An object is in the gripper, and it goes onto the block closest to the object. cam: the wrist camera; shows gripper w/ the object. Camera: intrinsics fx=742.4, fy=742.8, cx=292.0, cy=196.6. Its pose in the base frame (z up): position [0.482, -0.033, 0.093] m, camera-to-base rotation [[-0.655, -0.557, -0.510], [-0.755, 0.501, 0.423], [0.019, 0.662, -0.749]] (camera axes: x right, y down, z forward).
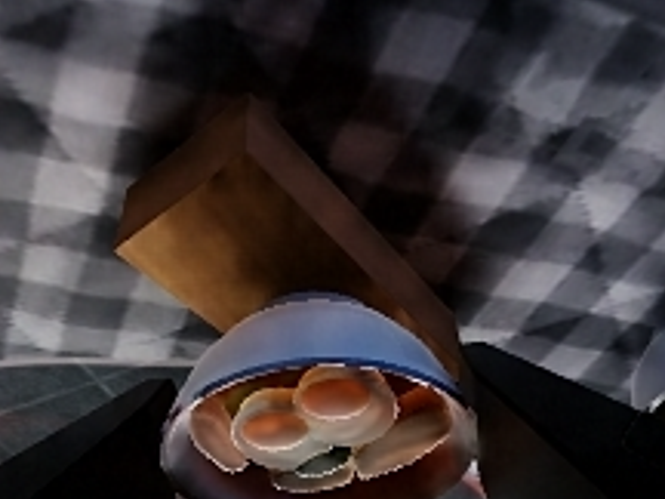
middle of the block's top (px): (309, 319)
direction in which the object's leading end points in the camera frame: [-0.03, -0.66, 0.75]
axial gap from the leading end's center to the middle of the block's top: 6 mm
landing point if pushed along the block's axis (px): (309, 308)
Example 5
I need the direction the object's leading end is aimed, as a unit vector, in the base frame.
[0.01, 0.01, -1.00]
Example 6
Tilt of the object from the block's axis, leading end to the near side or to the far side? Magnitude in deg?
0°
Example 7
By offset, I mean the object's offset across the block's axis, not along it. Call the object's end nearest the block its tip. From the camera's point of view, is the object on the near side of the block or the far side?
The near side.
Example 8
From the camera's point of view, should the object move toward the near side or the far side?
Toward the far side.
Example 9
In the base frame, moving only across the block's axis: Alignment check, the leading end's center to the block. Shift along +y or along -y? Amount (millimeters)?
+y, 2 mm
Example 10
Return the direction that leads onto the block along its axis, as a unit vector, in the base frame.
[0.00, 0.00, -1.00]
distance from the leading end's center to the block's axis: 3 mm
